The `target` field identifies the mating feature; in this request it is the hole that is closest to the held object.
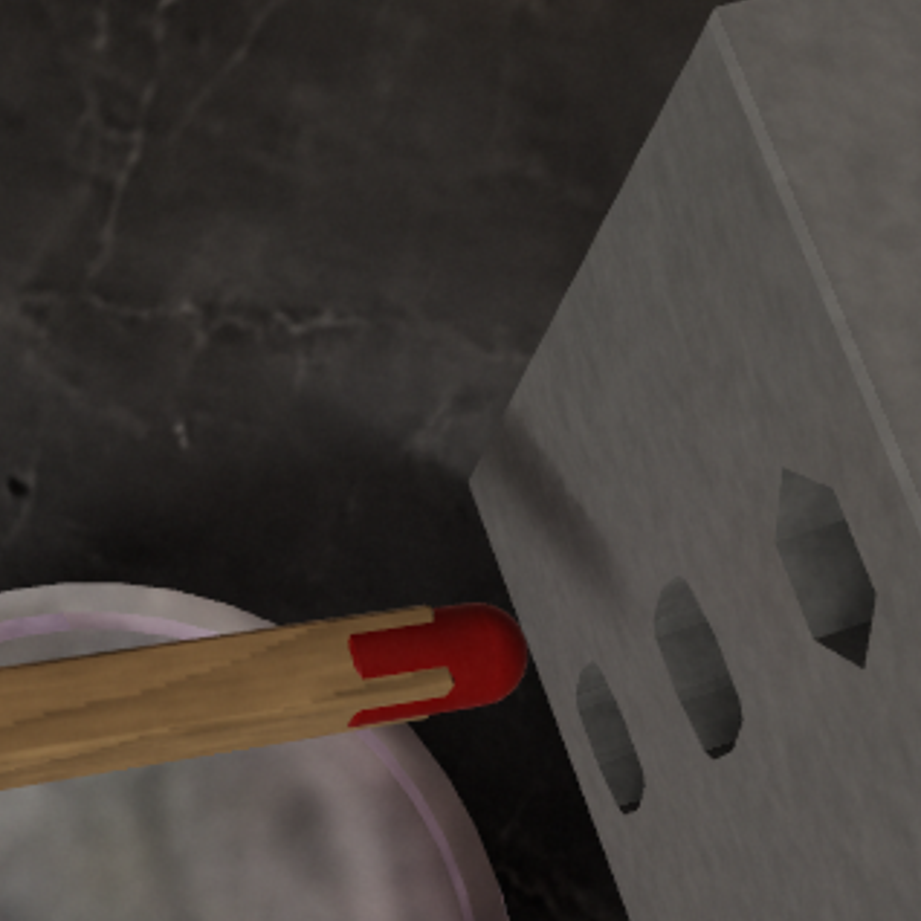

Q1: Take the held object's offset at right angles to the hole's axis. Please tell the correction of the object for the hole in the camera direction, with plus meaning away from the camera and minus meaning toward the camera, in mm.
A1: -3 mm
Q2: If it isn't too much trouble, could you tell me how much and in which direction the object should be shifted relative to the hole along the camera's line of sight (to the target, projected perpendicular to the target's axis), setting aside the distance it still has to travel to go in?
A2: 3 mm toward the camera
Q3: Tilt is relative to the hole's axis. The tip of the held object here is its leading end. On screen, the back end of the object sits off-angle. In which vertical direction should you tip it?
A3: Down
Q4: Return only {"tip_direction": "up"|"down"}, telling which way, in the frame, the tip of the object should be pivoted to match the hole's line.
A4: {"tip_direction": "up"}
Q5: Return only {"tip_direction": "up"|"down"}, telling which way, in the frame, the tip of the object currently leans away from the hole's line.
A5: {"tip_direction": "down"}
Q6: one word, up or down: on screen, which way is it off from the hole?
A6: up
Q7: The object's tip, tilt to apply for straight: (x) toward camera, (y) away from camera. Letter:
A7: x
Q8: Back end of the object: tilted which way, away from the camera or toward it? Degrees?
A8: Toward the camera, 12°
